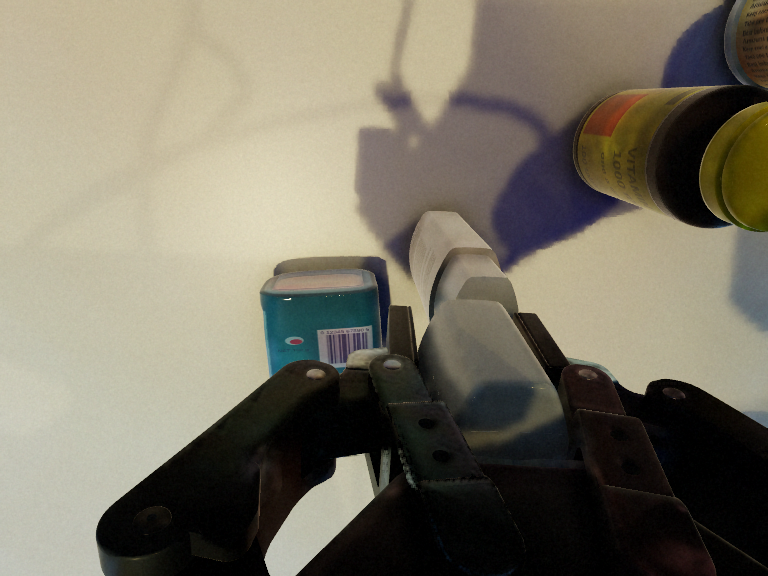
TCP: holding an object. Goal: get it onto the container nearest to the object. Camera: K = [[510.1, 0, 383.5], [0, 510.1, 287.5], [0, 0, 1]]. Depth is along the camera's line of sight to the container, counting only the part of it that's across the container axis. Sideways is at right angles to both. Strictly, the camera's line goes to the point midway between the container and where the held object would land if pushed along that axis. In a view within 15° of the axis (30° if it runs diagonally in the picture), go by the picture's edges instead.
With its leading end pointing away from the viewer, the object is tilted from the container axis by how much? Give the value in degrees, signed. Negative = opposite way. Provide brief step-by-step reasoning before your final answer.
Leading end at (463,370)
30 mm back along its center line: (487,436)
If it were straight, that would be at (488,433)
The difference has a component of 1.9 px away from the viewer
At about 3.49 px/mm, that's 1.9 / 3.49 = 0.5 mm
Its rear end leans asin(0.5 / 30) = 1° that way, so its leading end points toward the viewer
Final answer: -1

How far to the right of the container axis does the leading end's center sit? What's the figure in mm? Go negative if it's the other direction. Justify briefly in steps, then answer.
Leading end at (463,370), container at (482,331)
Gap along the axis ≈ 25.9 mm
Pushed straight on, it lands at (448,333)
Its miss has a component of 31.2 px to the left
Scale that way ≈ 2.95 px/mm
Offset = 31.2 / 2.95 = 10.6 mm
Final answer: -10.6

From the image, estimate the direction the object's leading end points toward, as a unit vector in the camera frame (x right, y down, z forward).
[-0.04, -0.36, 0.93]
